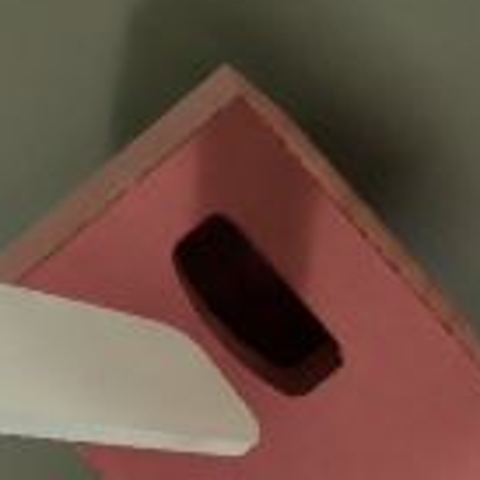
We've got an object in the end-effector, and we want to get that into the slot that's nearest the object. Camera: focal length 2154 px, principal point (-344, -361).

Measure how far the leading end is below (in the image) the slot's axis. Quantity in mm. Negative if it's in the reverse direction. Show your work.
Leading end at (217, 390), slot at (250, 310)
Gap along the axis ≈ 6.2 mm
Pushed straight in, it lands at (214, 373)
Its miss has a component of 64.7 px down in the image
Scale that way ≈ 11.99 px/mm
Offset = 64.7 / 11.99 = 5.4 mm
So: 5.4
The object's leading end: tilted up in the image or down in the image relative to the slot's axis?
Down
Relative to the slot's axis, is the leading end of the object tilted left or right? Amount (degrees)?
Right, 13°
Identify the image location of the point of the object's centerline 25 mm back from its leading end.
(145, 379)
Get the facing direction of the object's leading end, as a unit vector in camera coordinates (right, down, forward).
[0.43, 0.33, 0.84]
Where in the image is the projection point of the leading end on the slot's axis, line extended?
(254, 325)
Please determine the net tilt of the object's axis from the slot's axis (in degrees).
20°
